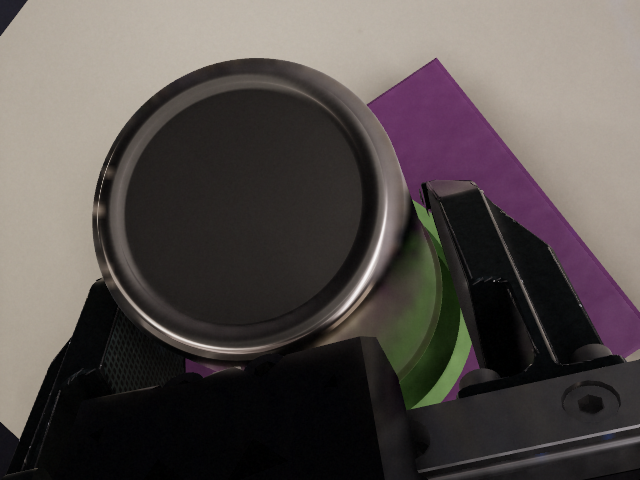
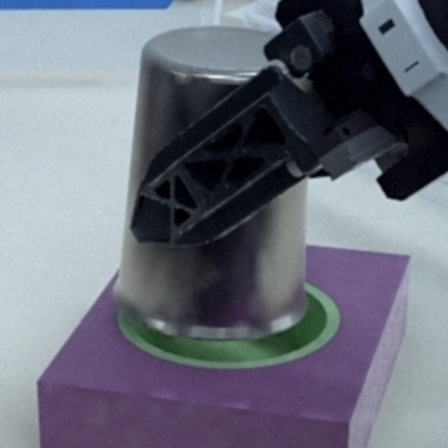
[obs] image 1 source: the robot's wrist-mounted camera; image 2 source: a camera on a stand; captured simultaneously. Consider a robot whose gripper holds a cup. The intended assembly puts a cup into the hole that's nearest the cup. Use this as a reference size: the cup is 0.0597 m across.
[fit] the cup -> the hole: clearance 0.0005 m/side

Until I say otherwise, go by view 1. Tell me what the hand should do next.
Swing the cup's back end 3 degrees to the left, pivoting on its leading end. Move the cup 3.5 mm to the right and 4.3 mm toward the bottom of the picture. Then push it straight in.
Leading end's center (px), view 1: [320, 288]
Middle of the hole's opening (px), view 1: [338, 309]
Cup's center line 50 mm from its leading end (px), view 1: [278, 243]
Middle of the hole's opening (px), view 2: [228, 315]
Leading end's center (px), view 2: [210, 296]
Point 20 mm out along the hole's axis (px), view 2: [228, 256]
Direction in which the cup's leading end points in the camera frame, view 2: [-0.04, 0.88, 0.47]
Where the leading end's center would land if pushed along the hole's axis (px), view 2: [210, 314]
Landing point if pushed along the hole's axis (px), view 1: [325, 292]
